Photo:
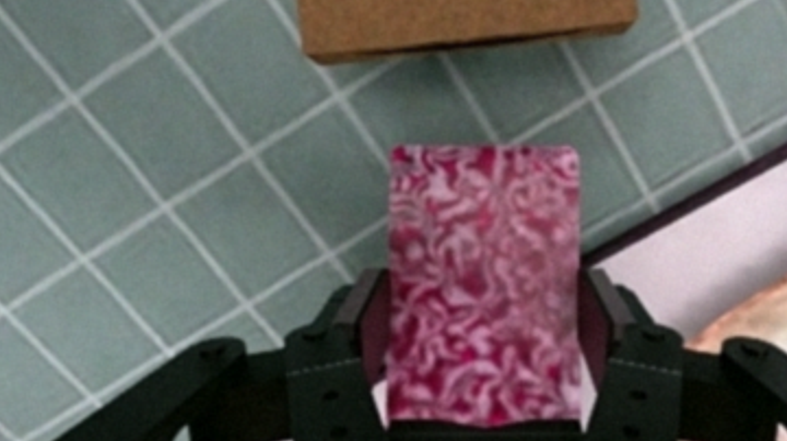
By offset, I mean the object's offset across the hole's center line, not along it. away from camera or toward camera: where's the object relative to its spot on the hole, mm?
away from camera, 21.4 mm
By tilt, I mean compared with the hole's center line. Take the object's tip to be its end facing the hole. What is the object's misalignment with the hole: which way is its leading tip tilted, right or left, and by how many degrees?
Right, 6.4 degrees
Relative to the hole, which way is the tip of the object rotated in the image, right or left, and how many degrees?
Right, 6.4 degrees
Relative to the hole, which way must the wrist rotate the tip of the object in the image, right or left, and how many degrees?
Left, 6.4 degrees
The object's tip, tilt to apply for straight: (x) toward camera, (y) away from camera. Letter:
x
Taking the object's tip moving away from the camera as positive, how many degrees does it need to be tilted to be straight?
-4.3°
